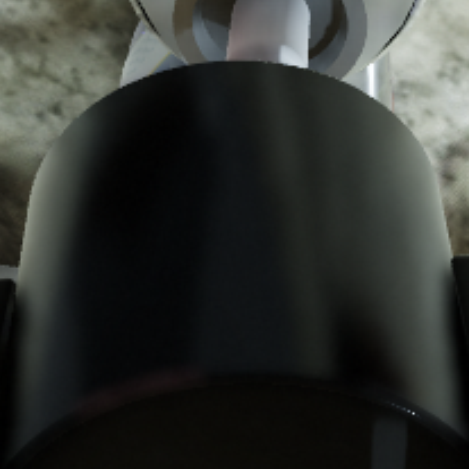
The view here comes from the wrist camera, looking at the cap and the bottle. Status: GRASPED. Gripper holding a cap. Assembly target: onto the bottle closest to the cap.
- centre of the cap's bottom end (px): (236, 223)
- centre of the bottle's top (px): (265, 79)
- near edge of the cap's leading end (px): (251, 59)
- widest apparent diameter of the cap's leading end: 411 px
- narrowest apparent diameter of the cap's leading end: 302 px
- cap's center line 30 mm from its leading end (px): (239, 417)
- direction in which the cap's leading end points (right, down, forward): [-0.04, -0.56, 0.83]
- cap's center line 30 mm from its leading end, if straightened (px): (216, 412)
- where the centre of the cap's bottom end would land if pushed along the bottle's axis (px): (251, 75)

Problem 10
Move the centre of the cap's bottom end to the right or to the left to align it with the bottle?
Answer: right

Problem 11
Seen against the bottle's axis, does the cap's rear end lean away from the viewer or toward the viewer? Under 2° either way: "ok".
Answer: ok

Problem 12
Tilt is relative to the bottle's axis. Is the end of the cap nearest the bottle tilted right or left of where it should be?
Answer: left

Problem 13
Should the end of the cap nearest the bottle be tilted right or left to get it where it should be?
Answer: right
